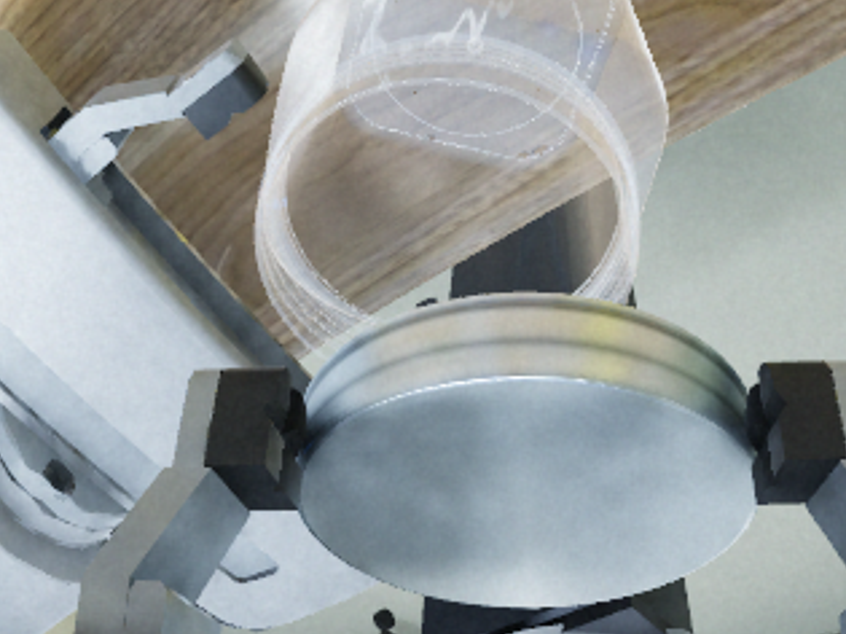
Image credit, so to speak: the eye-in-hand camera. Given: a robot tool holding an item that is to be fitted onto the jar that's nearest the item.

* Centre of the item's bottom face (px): [527, 449]
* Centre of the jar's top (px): [444, 259]
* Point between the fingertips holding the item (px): [524, 374]
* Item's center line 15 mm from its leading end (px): [527, 521]
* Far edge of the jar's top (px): [443, 401]
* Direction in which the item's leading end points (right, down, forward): [-0.04, -0.80, 0.60]
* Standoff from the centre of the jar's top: 30 mm
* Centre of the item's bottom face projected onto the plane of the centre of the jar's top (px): [525, 344]
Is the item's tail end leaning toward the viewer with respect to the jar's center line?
No
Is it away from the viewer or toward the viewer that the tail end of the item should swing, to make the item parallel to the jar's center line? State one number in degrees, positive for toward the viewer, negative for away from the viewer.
9.6
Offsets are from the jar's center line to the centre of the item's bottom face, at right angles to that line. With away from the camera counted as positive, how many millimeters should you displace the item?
-21 mm
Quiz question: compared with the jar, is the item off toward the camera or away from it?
Away from it
